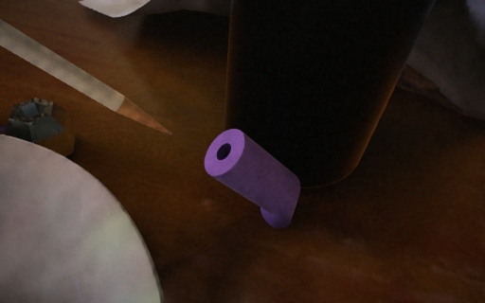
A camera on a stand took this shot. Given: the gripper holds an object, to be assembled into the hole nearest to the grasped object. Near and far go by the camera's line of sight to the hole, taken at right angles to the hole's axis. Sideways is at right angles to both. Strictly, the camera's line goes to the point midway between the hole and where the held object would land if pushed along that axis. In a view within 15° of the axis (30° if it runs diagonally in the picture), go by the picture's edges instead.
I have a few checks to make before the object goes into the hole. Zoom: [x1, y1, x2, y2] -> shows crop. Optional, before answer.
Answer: [80, 40, 240, 200]
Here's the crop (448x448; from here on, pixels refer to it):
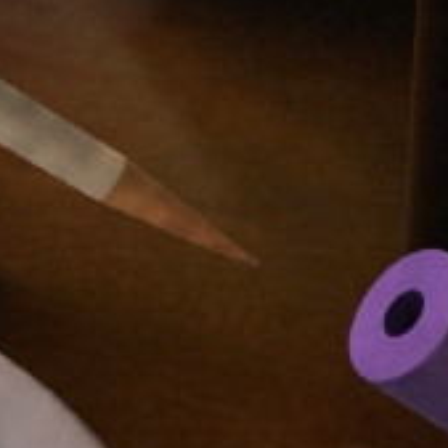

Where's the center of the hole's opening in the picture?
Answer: (403, 313)

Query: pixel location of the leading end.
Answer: (259, 267)

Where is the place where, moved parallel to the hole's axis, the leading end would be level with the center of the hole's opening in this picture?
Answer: (366, 339)

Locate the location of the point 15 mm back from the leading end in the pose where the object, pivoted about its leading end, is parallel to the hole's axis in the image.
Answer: (161, 201)

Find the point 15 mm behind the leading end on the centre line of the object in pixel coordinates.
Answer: (155, 205)

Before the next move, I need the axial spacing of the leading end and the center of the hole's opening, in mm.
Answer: 19.6

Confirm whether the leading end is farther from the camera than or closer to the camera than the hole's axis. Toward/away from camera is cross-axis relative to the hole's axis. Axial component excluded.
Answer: farther

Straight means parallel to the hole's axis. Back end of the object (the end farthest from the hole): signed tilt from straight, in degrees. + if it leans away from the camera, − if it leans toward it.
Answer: 3°

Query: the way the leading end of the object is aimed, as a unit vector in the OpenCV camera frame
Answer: [0.68, 0.45, 0.58]
